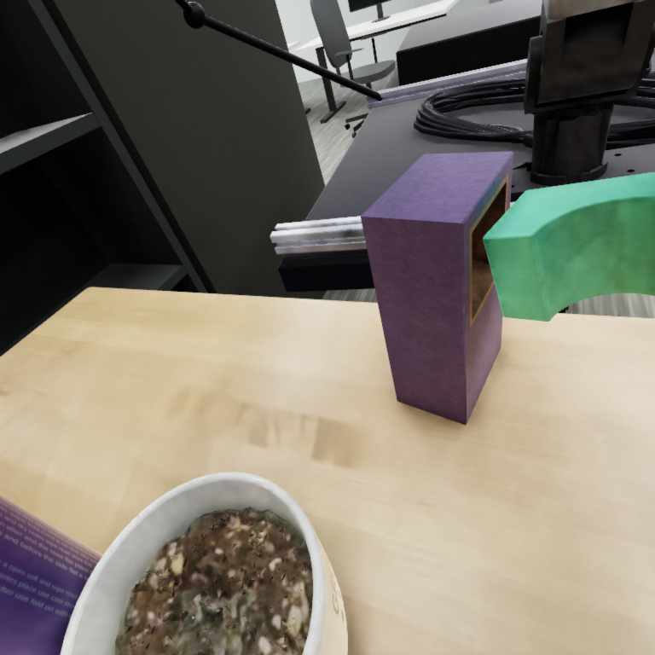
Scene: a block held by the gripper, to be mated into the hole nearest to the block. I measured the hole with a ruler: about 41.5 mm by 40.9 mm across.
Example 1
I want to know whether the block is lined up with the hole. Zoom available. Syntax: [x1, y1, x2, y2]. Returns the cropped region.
[345, 60, 655, 370]
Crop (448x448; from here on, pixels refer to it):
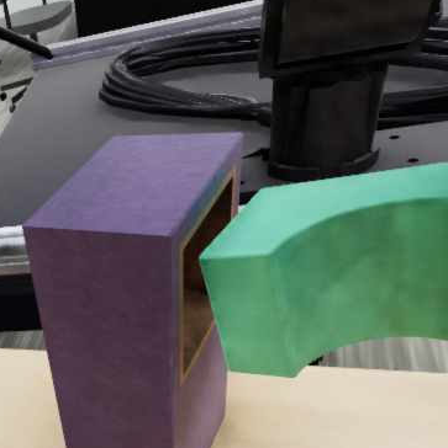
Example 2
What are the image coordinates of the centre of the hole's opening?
(208, 276)
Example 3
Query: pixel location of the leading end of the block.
(243, 280)
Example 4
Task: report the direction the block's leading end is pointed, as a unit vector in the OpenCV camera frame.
[-0.63, -0.12, 0.77]
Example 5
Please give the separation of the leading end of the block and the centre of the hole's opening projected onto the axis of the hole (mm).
9.5
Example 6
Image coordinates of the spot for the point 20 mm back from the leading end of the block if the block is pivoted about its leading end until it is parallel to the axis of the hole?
(327, 289)
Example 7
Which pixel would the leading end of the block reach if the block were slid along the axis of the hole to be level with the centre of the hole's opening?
(207, 276)
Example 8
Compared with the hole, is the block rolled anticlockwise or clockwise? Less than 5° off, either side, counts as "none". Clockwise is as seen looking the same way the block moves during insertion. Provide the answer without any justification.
none
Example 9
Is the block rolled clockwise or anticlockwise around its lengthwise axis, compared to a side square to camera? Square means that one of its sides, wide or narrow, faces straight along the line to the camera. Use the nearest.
anticlockwise
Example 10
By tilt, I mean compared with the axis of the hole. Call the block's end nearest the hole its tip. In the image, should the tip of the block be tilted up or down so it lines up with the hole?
up
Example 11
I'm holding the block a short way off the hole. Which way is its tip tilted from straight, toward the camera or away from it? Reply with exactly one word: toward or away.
away
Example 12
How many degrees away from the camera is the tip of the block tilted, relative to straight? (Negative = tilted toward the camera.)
15°
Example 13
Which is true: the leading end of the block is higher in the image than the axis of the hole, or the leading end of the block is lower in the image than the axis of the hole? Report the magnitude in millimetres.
0.0 mm
